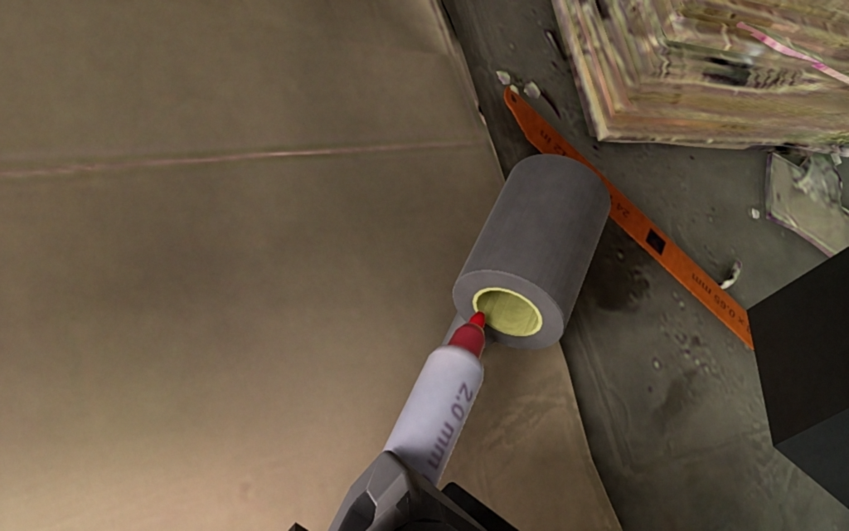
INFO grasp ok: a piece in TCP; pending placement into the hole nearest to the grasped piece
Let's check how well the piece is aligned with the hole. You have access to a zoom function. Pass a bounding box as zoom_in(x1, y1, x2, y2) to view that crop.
zoom_in(360, 240, 630, 510)
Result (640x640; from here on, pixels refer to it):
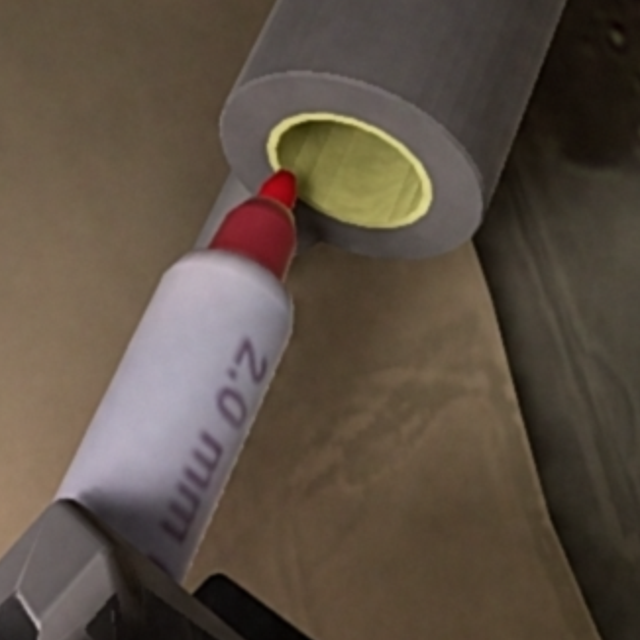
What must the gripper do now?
Shift the piece 6.5 mm right and 3.2 mm towards the camera. Then slide it straight in.
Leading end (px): (287, 173)
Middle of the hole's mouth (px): (348, 171)
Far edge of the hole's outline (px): (329, 211)
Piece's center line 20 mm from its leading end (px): (226, 307)
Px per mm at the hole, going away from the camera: 4.8
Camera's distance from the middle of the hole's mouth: 23.4 cm
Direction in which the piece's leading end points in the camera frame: [0.39, -0.73, 0.56]
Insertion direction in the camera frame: [0.39, -0.72, 0.58]
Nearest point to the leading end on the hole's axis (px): (344, 182)
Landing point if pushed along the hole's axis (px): (292, 163)
